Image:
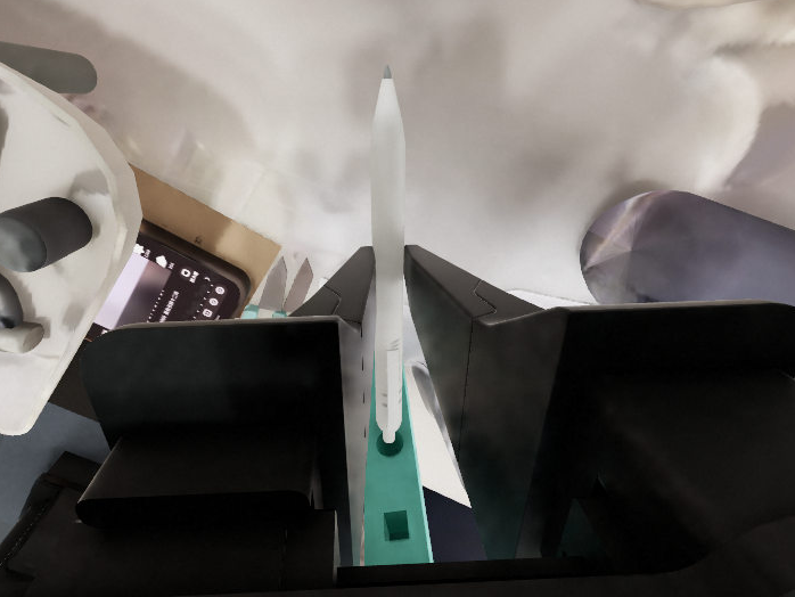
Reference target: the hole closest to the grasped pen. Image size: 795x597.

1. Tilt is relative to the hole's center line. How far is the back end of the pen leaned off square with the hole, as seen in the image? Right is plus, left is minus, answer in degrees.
10°

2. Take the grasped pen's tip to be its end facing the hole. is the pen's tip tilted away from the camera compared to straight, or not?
yes

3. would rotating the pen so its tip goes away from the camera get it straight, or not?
no

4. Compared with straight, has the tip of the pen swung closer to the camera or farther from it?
farther

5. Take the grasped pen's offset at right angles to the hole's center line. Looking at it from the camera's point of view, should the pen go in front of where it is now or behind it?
behind

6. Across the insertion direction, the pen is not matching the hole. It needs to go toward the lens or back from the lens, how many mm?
Back from the lens, 1.9 mm.

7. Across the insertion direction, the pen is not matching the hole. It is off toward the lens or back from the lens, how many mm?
Toward the lens, 1.9 mm.
